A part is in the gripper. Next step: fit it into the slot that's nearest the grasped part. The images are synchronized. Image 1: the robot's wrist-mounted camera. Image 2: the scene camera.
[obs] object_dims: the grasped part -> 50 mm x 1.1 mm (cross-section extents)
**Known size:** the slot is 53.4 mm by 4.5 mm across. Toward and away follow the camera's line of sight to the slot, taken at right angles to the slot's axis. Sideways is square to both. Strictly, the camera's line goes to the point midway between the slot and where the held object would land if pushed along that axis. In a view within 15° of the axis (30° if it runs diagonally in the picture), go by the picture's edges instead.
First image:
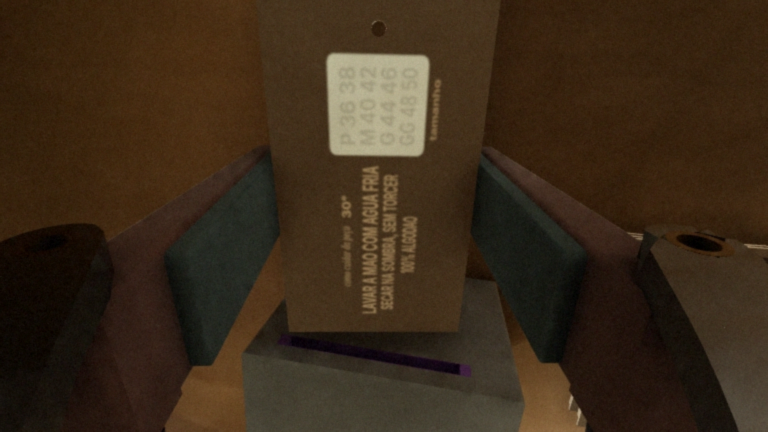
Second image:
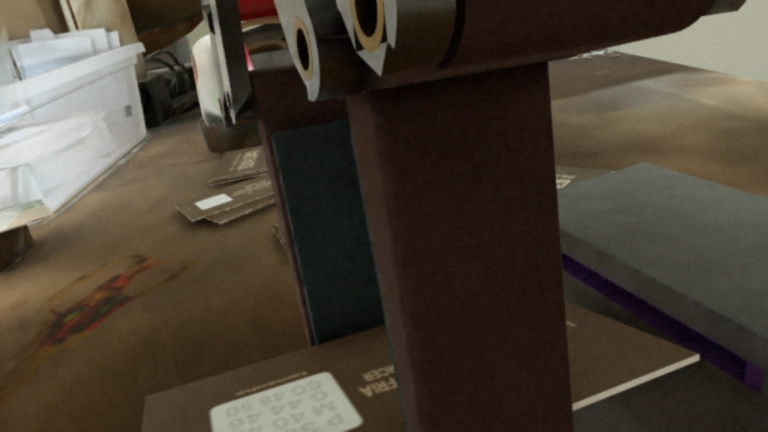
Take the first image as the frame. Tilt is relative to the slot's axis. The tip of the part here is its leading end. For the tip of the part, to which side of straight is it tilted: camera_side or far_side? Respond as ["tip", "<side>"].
["tip", "far_side"]

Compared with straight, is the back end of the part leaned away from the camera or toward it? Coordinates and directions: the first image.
Toward the camera

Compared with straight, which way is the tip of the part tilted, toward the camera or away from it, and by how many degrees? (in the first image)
Away from the camera, 4°

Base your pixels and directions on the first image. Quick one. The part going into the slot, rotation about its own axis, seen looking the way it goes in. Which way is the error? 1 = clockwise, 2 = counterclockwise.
2

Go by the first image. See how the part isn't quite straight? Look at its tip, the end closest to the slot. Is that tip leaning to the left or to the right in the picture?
Right

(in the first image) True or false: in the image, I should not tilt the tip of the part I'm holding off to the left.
False

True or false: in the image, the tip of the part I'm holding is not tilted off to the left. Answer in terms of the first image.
True
